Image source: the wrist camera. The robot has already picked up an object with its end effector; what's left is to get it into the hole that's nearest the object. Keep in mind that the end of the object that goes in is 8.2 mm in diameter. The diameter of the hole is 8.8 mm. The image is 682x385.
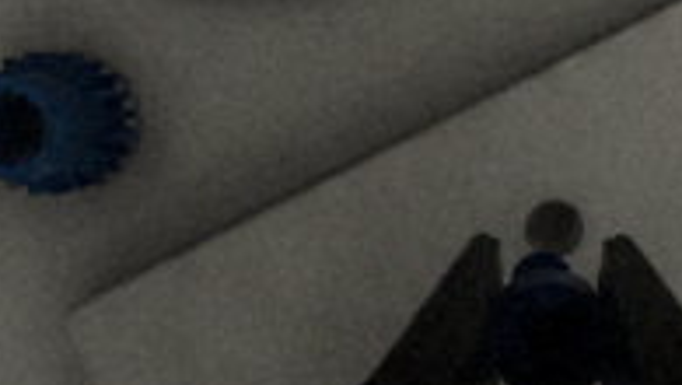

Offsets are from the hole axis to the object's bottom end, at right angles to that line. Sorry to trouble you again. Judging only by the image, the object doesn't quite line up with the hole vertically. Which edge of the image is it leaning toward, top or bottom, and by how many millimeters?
Bottom, 3 mm
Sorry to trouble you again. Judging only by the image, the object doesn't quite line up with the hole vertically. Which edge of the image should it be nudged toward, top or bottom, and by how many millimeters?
Top, 3 mm
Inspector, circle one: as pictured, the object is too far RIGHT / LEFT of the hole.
Left
